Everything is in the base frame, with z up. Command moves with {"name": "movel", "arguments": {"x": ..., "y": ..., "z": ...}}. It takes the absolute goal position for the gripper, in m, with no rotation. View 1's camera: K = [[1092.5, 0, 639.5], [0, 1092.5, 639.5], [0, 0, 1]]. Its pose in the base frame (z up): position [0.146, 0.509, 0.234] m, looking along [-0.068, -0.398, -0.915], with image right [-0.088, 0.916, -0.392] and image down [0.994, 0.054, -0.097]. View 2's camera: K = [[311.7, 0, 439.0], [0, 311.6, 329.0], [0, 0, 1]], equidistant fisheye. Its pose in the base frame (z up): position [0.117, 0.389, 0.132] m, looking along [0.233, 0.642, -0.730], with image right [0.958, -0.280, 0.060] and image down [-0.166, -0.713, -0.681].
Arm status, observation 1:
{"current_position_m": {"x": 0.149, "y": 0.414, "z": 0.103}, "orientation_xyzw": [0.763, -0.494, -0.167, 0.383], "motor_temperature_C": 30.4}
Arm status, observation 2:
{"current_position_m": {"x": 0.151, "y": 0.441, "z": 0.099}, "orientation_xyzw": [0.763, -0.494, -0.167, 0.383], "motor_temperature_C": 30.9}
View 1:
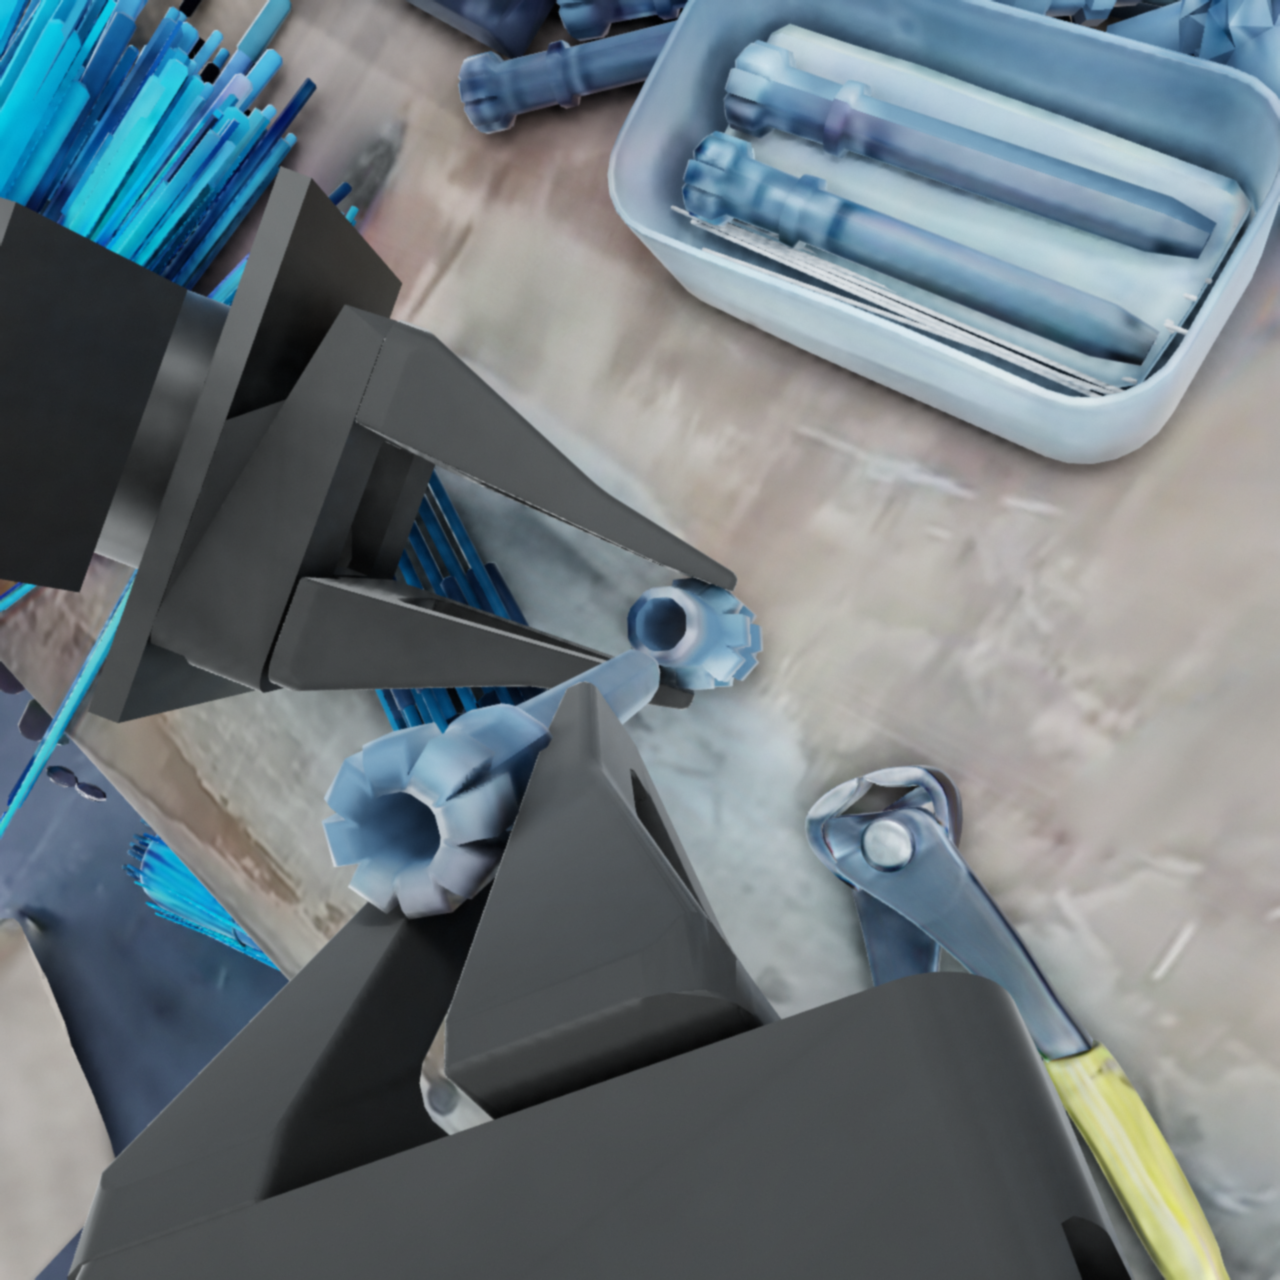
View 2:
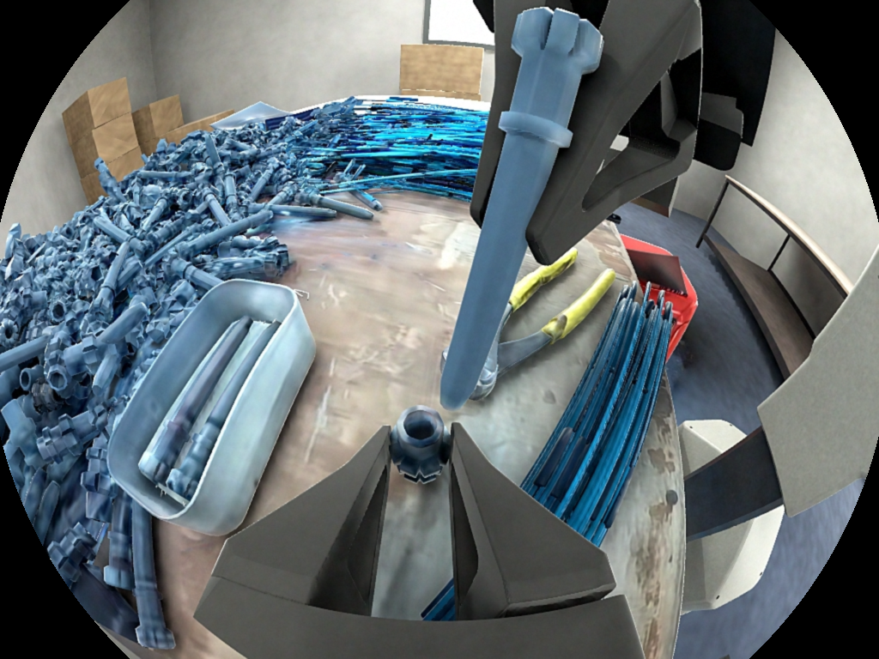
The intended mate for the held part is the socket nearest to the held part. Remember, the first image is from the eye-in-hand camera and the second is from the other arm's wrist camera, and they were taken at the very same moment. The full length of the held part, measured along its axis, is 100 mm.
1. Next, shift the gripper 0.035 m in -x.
{"name": "movel", "arguments": {"x": 0.116, "y": 0.441, "z": 0.099}}
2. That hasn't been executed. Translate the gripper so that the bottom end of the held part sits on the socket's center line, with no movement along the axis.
{"name": "movel", "arguments": {"x": 0.142, "y": 0.440, "z": 0.099}}
